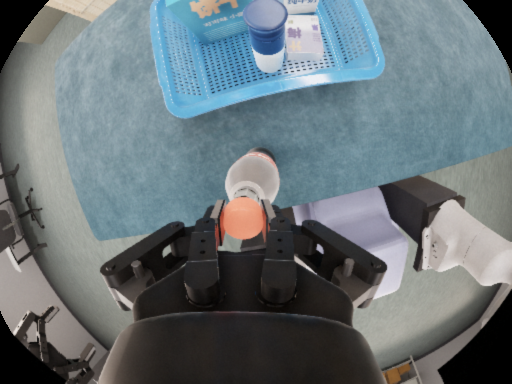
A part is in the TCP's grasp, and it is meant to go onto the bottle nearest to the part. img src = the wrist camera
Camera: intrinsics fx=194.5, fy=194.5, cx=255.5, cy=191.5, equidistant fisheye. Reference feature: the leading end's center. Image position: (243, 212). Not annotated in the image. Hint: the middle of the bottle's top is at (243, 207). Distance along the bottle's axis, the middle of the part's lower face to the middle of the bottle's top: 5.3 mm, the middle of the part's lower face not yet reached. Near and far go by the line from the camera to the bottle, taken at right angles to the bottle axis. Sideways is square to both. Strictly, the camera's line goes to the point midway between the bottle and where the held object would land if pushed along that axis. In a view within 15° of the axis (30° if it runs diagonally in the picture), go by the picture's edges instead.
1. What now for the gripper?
Tilt the part's tail end 12 deg left and 8 deg towards the camera, pivoting on its leading end. Shift the part 1.0 mm left and 1.5 mm towards the camera. Then slide it straight on.
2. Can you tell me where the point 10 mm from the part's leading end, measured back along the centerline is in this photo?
(243, 219)
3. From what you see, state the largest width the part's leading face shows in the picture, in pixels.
37
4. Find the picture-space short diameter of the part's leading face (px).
30
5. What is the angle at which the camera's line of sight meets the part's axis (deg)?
36
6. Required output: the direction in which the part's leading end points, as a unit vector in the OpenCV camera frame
[-0.07, -0.50, 0.86]
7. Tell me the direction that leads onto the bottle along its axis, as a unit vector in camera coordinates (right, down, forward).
[0.09, -0.31, 0.95]
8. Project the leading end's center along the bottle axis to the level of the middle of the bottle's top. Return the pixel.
(244, 209)
